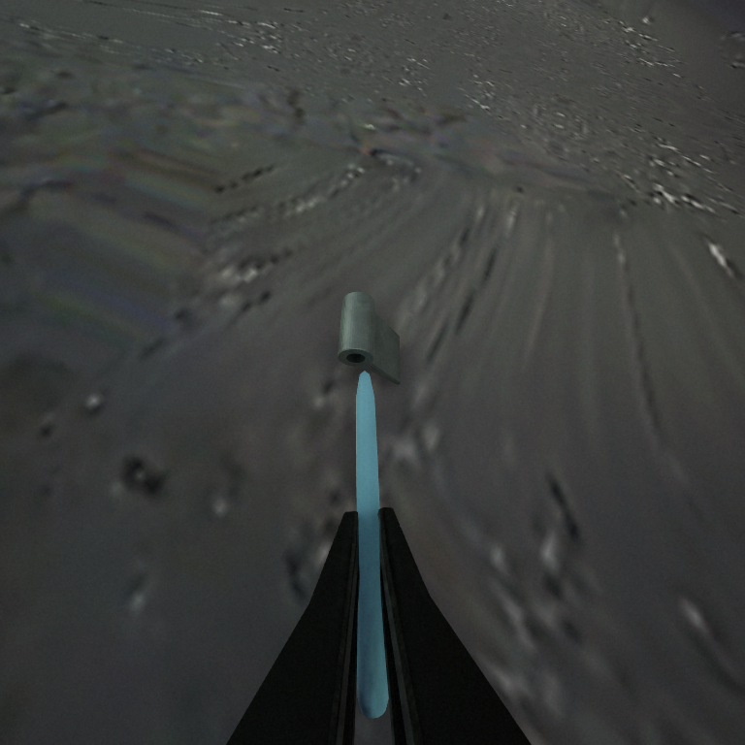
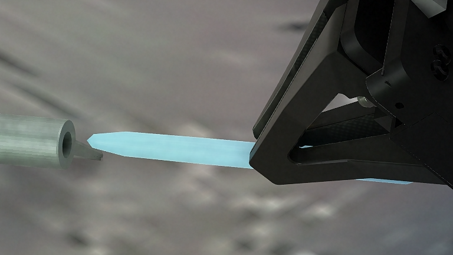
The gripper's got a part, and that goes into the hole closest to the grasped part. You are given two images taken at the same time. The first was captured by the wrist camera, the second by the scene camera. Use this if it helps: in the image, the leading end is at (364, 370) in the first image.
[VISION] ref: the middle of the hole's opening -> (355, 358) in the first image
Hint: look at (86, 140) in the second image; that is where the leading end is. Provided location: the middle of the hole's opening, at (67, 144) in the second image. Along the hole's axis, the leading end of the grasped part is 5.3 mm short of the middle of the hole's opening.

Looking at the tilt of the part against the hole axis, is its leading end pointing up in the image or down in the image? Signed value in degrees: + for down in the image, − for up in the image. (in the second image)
0
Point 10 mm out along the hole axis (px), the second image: (96, 147)
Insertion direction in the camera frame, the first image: [0.02, -0.90, 0.43]
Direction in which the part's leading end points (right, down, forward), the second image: [-0.98, -0.09, 0.17]
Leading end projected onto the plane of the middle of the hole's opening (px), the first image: (364, 360)
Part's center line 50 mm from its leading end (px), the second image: (237, 154)
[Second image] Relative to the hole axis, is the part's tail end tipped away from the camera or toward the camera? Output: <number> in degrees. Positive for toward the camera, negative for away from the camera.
-5
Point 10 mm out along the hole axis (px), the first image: (354, 378)
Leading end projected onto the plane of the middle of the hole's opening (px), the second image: (71, 139)
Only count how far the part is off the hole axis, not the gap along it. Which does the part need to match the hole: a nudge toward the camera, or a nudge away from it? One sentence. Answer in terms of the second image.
It needs a nudge toward the camera.
